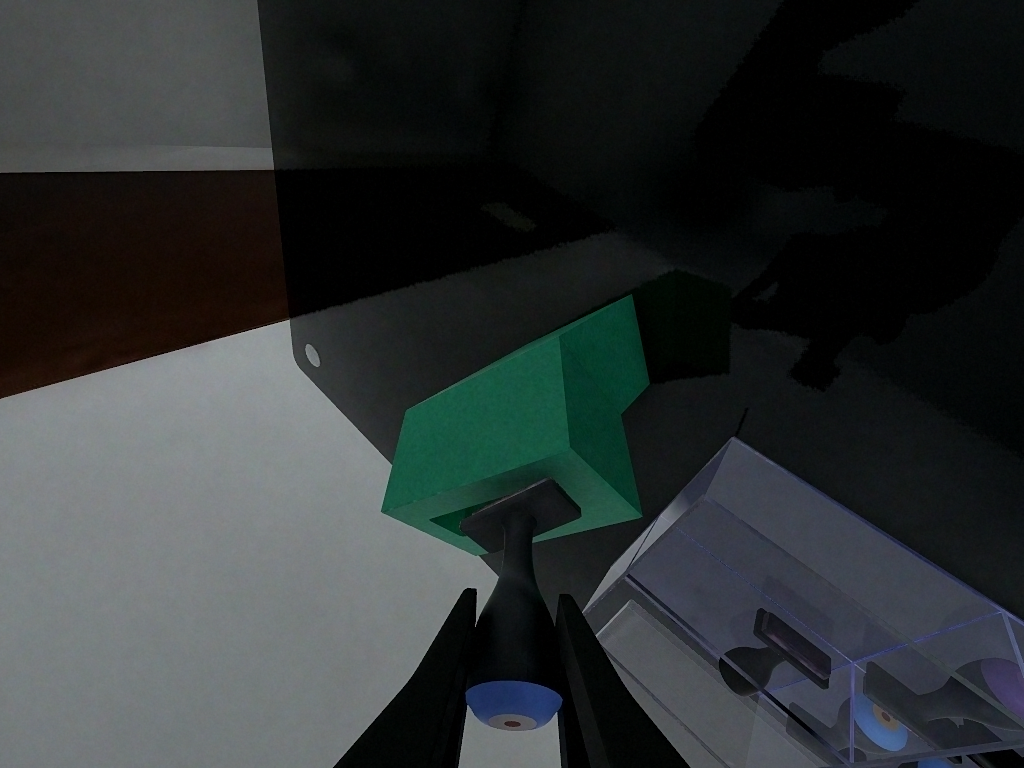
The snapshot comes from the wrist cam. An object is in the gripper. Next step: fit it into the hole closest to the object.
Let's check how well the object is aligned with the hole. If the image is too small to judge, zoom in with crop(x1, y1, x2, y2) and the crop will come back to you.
crop(310, 288, 790, 768)
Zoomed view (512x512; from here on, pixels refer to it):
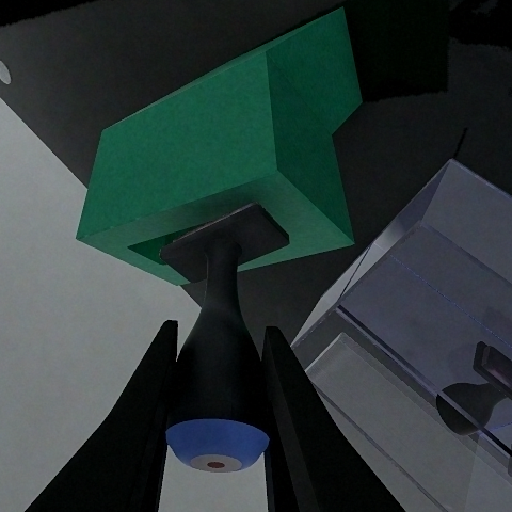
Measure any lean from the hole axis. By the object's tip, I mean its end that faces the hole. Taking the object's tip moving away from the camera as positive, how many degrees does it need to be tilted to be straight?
-14.0°
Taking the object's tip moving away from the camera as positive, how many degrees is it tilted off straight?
14.0°
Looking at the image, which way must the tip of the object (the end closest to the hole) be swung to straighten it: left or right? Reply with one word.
left
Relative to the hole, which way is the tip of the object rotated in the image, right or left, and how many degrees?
Right, 2.1 degrees
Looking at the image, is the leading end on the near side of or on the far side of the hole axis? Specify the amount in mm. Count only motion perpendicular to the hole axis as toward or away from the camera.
Near side, 27.0 mm
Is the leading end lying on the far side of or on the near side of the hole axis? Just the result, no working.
Near side
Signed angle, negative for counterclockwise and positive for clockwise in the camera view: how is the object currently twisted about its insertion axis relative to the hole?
-2.5°
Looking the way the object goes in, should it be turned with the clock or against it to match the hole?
With it
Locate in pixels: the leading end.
(223, 228)
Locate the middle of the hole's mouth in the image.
(186, 245)
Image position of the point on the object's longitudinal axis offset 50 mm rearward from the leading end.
(217, 406)
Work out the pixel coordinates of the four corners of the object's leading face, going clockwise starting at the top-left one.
(172, 237), (255, 197), (277, 220), (195, 256)
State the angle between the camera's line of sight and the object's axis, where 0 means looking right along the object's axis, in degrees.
50.9°
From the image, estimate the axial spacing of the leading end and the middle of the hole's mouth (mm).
5.6 mm
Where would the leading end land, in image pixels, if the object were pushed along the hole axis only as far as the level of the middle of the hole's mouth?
(223, 213)
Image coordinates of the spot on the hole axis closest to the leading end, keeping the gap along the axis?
(185, 259)
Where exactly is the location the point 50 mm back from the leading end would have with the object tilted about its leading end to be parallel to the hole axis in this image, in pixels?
(223, 420)
